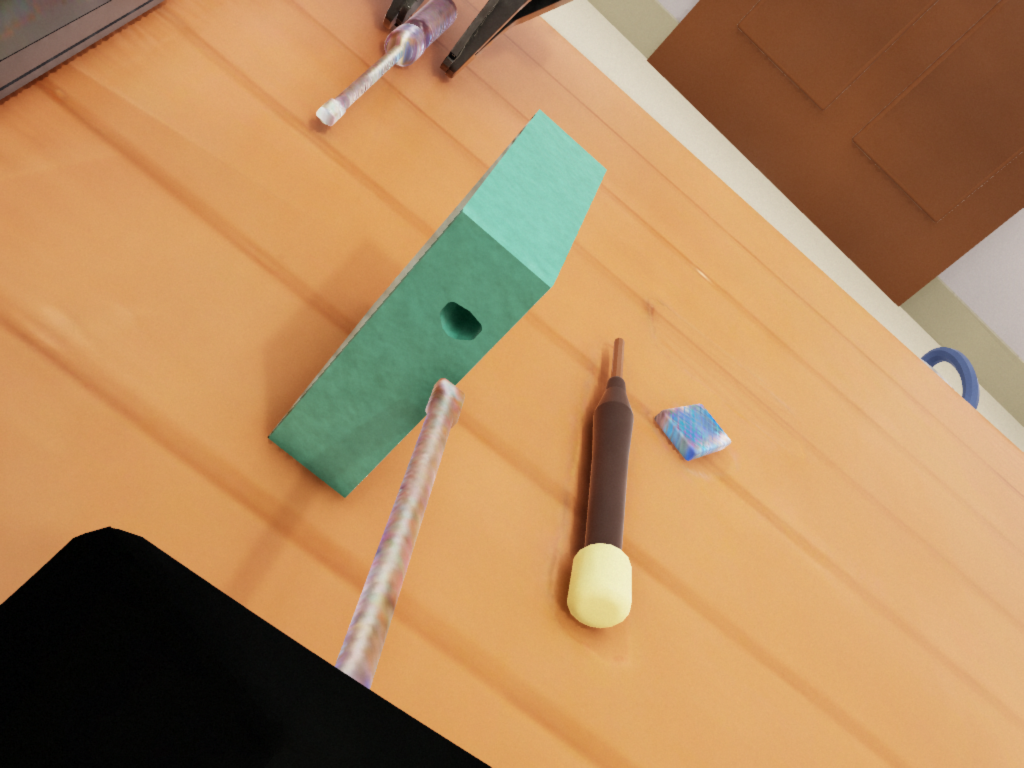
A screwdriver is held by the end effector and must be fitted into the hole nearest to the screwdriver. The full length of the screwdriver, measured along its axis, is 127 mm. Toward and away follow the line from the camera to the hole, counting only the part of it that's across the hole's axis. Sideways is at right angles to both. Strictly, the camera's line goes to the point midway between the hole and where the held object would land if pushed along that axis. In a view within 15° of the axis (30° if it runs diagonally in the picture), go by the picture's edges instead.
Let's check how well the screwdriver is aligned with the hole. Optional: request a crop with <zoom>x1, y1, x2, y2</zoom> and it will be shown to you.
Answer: <zoom>280, 220, 580, 520</zoom>
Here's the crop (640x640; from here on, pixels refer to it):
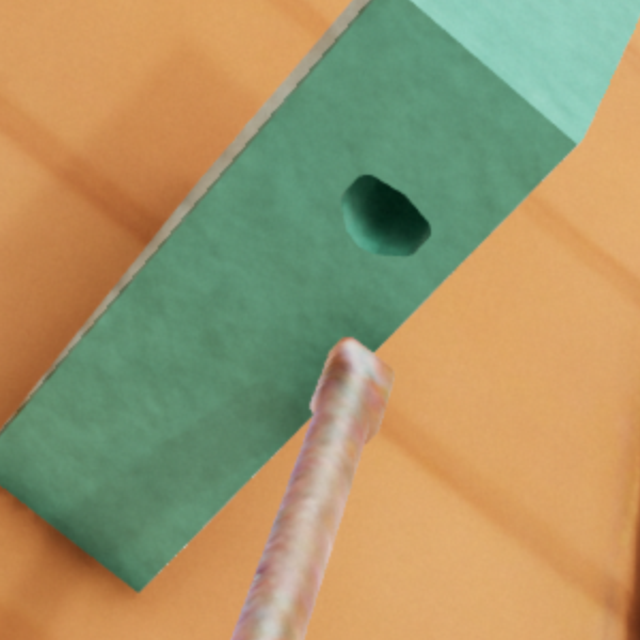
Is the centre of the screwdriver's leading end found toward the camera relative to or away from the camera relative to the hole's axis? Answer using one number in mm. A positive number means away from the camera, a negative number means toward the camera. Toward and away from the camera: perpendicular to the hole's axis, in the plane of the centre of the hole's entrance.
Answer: +9
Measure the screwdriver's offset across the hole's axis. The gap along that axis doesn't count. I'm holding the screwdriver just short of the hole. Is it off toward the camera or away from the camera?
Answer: It's off away from the camera.
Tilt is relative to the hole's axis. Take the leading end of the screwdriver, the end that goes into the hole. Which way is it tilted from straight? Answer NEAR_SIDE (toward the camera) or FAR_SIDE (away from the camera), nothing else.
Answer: FAR_SIDE
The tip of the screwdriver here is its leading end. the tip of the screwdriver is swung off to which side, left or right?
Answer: left
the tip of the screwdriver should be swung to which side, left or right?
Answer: right
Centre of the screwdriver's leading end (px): [363, 361]
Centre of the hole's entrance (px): [381, 220]
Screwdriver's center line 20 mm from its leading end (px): [321, 486]
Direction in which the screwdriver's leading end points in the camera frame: [0.09, -0.42, 0.90]
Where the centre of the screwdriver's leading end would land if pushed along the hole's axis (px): [376, 338]
